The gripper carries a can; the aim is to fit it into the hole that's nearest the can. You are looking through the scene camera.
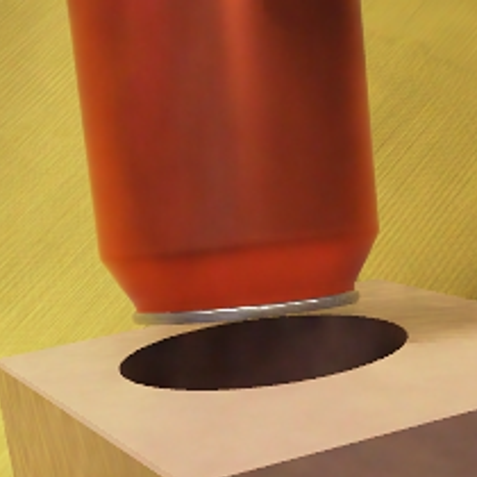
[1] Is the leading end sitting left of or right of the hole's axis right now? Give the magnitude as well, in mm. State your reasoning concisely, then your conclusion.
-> Leading end at (246, 311), hole at (263, 349)
Gap along the axis ≈ 9.8 mm
Pushed straight in, it lands at (251, 351)
Its miss has a component of 11.8 px left
Scale that way ≈ 4.14 px/mm
Offset = 11.8 / 4.14 = 2.9 mm
Final answer: Left, 2.9 mm
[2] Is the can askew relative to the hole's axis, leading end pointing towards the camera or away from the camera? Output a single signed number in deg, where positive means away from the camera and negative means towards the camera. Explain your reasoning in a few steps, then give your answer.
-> If it were straight, the can would be seen about 78° from end-on
It's seen about 87° from end-on
Its rear end leans 87 - 78 = 9° away from the camera, so its leading end points towards the camera
Final answer: -9
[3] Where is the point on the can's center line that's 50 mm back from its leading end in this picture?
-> (223, 94)
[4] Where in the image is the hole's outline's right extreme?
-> (406, 331)
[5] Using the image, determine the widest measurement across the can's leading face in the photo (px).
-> 228 px
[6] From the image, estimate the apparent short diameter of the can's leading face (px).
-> 14 px
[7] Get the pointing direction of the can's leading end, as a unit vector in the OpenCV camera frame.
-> [0.10, 0.97, 0.20]
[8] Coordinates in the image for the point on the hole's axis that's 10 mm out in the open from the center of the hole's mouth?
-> (258, 308)
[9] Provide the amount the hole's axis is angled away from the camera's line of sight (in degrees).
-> 77°
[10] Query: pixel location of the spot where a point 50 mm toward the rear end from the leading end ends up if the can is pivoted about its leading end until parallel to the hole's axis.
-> (219, 93)
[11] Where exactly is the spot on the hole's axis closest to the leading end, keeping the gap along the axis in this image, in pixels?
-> (258, 309)
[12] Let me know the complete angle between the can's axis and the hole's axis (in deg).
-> 8°
